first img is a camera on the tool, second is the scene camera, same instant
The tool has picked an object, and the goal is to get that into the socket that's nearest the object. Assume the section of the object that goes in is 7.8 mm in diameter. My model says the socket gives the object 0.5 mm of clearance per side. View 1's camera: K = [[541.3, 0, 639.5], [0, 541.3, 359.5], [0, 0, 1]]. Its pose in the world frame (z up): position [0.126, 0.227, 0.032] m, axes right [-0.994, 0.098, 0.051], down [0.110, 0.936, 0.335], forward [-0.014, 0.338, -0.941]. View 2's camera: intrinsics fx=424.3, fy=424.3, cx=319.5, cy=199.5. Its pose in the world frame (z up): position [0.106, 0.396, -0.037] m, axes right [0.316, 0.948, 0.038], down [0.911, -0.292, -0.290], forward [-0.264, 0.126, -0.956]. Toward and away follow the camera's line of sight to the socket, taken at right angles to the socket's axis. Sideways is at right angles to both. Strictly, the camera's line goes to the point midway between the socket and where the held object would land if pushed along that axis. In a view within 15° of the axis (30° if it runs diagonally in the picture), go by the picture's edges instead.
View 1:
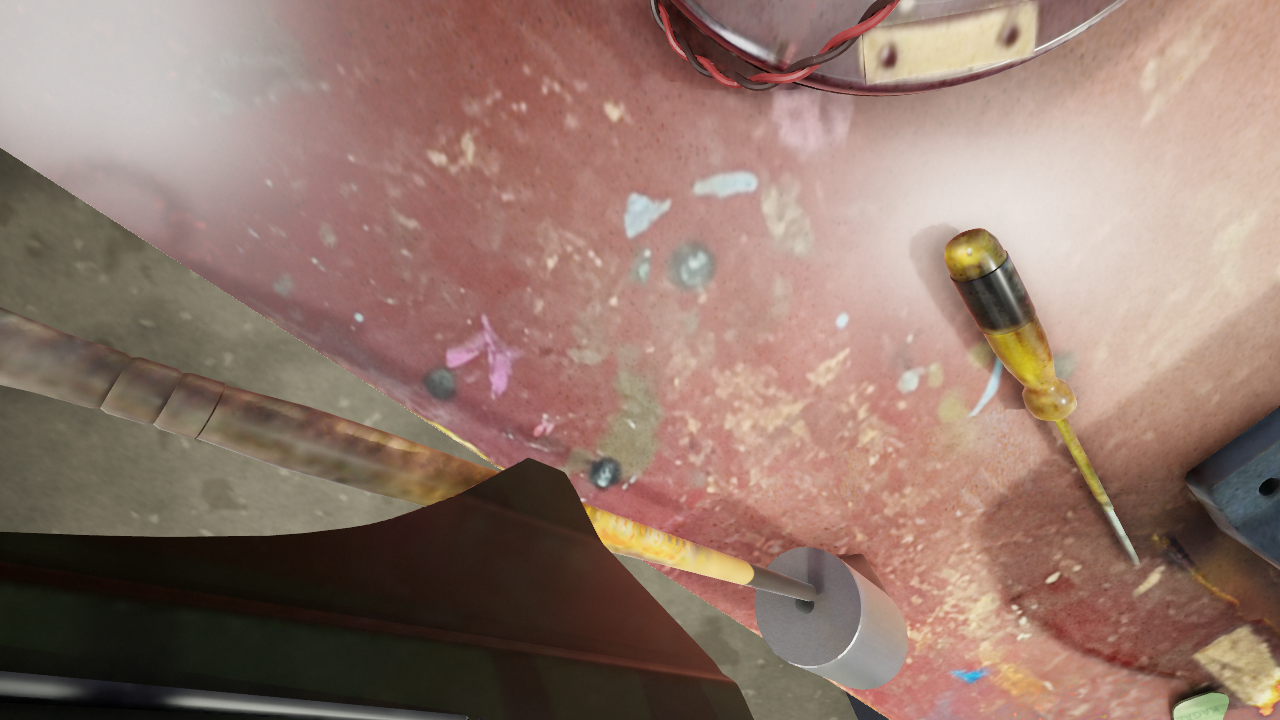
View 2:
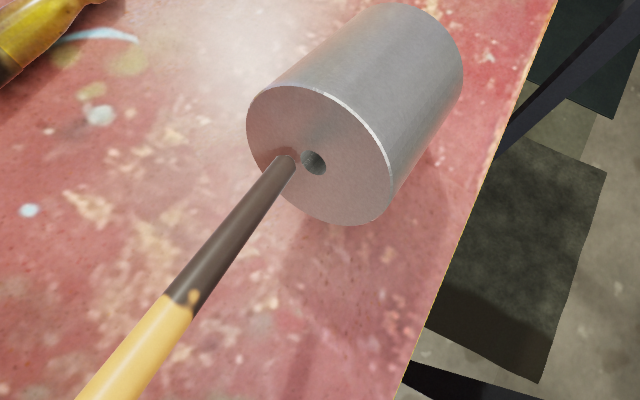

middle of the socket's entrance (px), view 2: (313, 163)
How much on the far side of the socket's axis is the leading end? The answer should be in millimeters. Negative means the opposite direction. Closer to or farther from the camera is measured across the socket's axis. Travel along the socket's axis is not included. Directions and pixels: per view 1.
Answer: -3
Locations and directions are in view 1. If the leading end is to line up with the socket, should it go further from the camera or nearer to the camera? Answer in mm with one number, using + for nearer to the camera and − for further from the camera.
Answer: -3
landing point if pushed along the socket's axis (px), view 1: (815, 595)
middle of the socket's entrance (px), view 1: (804, 603)
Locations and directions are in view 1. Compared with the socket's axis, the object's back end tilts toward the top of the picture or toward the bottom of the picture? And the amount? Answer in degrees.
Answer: 7 degrees down
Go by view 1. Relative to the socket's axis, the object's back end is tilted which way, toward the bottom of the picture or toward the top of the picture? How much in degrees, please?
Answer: 7 degrees down
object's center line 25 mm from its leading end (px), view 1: (780, 583)
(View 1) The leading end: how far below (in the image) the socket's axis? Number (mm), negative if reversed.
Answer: -5
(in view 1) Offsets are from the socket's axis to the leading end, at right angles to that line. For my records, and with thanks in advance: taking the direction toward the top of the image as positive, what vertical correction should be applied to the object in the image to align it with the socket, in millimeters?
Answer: -5 mm
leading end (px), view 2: (288, 160)
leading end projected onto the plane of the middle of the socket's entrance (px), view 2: (297, 152)
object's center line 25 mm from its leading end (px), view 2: (242, 221)
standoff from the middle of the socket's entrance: 4 mm
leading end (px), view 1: (811, 593)
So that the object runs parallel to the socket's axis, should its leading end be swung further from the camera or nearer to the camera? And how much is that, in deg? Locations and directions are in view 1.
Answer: 1 degree further
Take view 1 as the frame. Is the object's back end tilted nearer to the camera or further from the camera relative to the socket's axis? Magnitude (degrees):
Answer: 1 degree further
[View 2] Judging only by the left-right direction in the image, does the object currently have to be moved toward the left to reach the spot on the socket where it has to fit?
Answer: No
